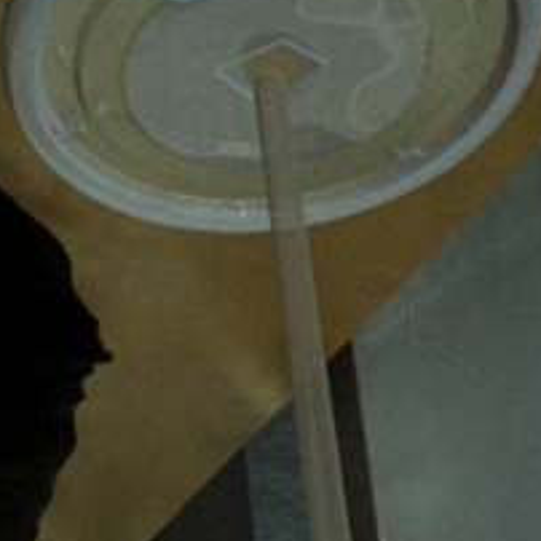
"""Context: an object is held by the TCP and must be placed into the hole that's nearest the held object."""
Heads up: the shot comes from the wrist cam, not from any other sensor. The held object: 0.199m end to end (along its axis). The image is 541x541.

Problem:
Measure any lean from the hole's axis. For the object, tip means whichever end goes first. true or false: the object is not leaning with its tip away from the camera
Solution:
false
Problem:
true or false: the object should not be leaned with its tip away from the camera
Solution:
true
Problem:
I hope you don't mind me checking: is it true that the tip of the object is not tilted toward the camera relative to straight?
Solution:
Yes
